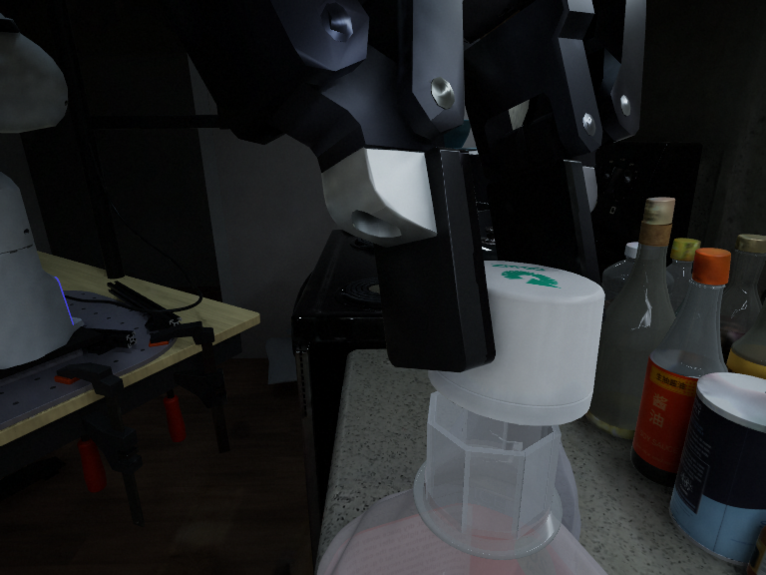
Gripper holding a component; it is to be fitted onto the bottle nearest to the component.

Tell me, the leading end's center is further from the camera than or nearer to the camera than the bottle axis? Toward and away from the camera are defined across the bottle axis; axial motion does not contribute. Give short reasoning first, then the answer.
Leading end at [505, 383], bottle at [491, 412]
Gap along the axis ≈ 5.6 mm
Pushed straight on, it lands at [503, 405]
Its miss has a component of 8.3 px further from the camera
Scale that way ≈ 2.67 px/mm
Offset = 8.3 / 2.67 = 3.1 mm
Answer: Further
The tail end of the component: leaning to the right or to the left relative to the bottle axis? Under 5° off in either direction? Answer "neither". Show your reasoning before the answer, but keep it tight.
Leading end at [505, 383]
20 mm back along its center line: [519, 292]
If it were straight, that would be at [512, 293]
The difference has a component of 6.6 px to the right
At about 5.28 px/mm, that's 6.6 / 5.28 = 1.2 mm
Its tail end leans asin(1.2 / 20) = 3° that way, so its leading end points to the left
Answer: neither
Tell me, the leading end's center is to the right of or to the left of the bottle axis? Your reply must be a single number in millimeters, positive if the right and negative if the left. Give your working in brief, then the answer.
Leading end at [505, 383], bottle at [491, 412]
Gap along the axis ≈ 5.6 mm
Pushed straight on, it lands at [503, 405]
Its miss has a component of 11.6 px to the right
Scale that way ≈ 4.89 px/mm
Offset = 11.6 / 4.89 = 2.4 mm
Answer: 2.4
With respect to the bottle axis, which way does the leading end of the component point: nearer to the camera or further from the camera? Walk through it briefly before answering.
If it were straight, the component would be seen about 60° from end-on
It's seen about 65° from end-on
Its tail end leans 65 - 60 = 5° further from the camera, so its leading end points nearer to the camera
Answer: Nearer
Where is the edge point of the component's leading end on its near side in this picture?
[503, 424]
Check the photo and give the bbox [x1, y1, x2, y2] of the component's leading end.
[427, 351, 589, 427]
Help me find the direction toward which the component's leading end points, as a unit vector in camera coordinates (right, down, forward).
[-0.07, 0.96, 0.27]
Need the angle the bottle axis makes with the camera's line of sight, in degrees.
56°
